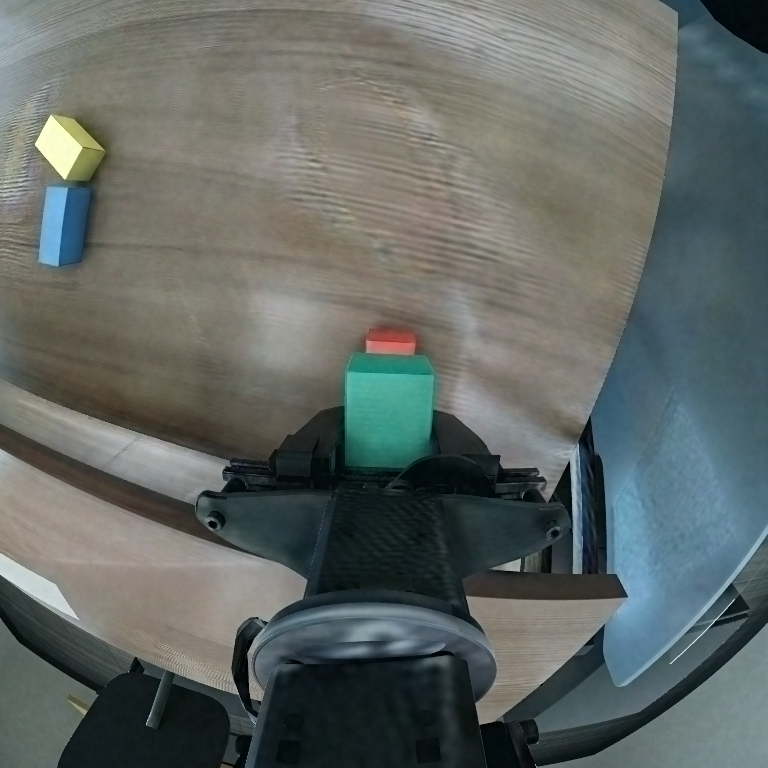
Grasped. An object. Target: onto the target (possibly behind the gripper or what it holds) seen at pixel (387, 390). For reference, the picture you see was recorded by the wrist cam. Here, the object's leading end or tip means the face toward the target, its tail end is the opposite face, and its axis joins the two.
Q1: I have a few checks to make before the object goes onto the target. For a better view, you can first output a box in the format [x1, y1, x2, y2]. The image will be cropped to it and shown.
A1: [200, 210, 510, 520]
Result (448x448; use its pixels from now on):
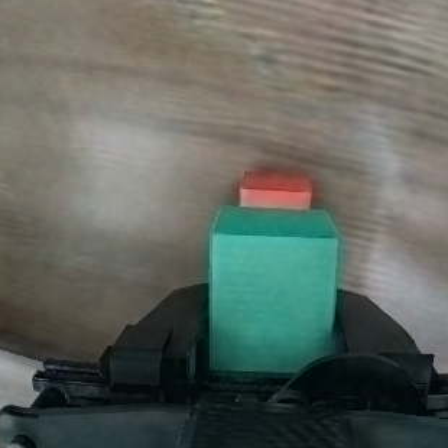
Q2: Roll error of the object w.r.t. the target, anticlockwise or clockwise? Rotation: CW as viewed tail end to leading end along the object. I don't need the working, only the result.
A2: anticlockwise
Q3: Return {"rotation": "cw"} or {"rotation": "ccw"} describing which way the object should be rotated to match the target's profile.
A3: {"rotation": "cw"}
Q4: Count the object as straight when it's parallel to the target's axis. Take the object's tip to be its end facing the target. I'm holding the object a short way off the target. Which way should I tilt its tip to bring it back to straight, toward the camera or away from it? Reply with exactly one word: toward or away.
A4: toward
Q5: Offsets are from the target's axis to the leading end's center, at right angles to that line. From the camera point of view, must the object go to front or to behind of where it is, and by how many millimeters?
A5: To behind, 13 mm
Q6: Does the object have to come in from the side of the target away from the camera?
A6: No
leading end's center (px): (269, 310)
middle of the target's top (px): (271, 260)
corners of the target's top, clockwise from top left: (238, 186), (313, 191), (300, 328), (232, 323)
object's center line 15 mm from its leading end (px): (269, 332)
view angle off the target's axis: 22°
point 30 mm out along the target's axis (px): (269, 291)
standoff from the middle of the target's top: 71 mm
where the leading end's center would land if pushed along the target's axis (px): (274, 230)
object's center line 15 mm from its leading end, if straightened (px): (268, 336)
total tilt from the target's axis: 5°
